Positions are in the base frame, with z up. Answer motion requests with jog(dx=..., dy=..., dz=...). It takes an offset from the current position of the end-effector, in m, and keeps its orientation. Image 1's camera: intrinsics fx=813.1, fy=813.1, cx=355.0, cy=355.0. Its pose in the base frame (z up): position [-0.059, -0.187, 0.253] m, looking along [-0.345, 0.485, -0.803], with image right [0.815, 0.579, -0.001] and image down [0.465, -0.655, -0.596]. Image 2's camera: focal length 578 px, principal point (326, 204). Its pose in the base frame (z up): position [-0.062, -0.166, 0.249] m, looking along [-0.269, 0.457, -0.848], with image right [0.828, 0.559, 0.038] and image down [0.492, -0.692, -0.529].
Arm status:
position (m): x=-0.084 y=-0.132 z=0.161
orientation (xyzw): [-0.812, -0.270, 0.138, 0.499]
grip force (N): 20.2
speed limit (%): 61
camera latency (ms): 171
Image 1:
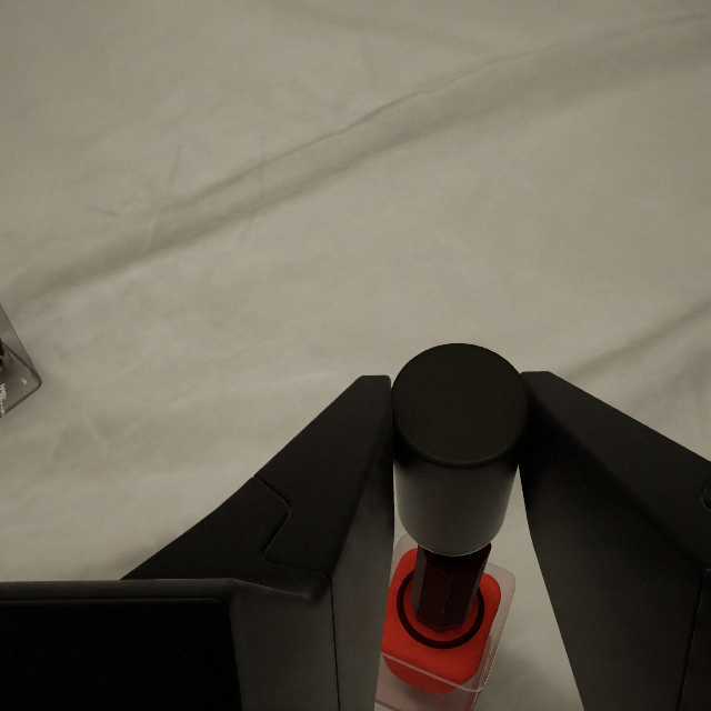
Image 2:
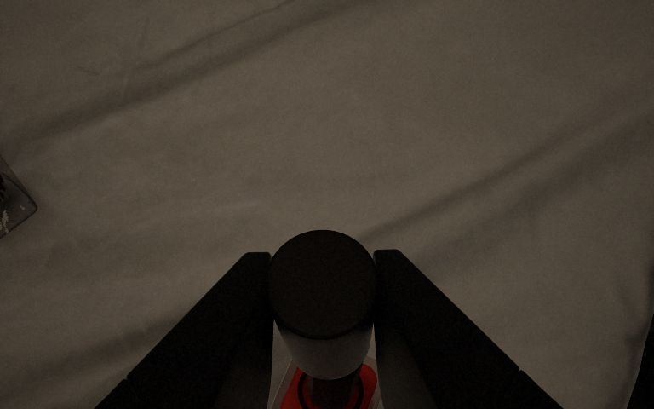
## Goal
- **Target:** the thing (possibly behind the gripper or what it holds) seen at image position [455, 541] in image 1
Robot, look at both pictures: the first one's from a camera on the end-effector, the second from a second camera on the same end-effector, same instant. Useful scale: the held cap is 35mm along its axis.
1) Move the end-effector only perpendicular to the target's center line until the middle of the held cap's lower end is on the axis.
jog(dx=0.001, dy=0.004, dz=0.000)
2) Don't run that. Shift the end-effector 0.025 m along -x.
jog(dx=-0.025, dy=0.000, dz=0.000)
